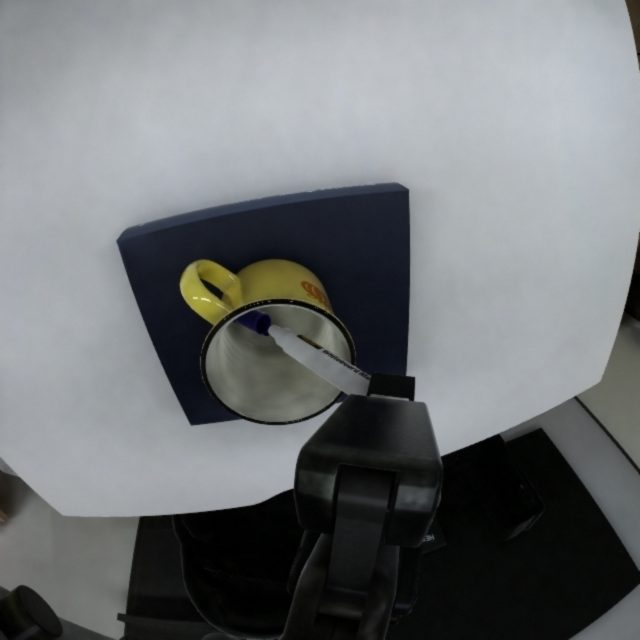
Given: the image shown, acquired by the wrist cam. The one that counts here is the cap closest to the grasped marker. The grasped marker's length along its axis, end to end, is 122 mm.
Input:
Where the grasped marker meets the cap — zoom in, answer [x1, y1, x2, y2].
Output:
[210, 270, 310, 370]
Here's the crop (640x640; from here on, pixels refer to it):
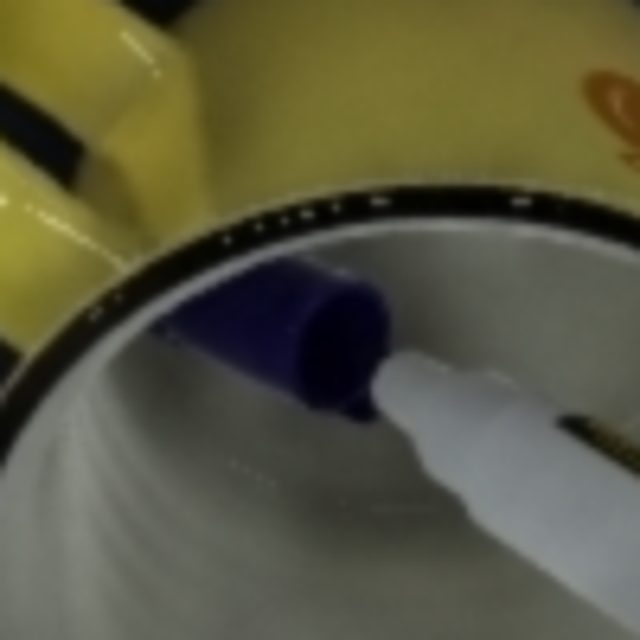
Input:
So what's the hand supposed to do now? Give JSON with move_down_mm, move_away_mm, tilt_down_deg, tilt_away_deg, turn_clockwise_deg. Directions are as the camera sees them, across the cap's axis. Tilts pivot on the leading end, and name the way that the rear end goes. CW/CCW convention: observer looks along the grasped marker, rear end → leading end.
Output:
{"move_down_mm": -0.1, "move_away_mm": 4.7, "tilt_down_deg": -6, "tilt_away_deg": 6, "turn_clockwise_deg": 0}
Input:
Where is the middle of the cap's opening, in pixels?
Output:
[341, 346]
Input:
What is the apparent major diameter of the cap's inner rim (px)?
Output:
117
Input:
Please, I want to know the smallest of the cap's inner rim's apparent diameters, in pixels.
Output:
80
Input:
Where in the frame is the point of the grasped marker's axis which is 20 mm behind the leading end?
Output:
[470, 428]
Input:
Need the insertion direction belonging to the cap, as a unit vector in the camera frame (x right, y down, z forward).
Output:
[-0.78, -0.29, 0.56]
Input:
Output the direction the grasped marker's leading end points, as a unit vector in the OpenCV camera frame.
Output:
[-0.67, -0.36, 0.65]
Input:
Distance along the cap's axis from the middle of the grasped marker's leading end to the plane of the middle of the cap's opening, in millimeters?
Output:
7.4 mm
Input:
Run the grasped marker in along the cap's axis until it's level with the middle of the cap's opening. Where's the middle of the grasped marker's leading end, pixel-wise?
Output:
[314, 335]
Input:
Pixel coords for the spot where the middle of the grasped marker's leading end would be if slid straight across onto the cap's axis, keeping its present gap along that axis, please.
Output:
[386, 366]
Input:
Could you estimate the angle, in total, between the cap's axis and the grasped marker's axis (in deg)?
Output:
8.5
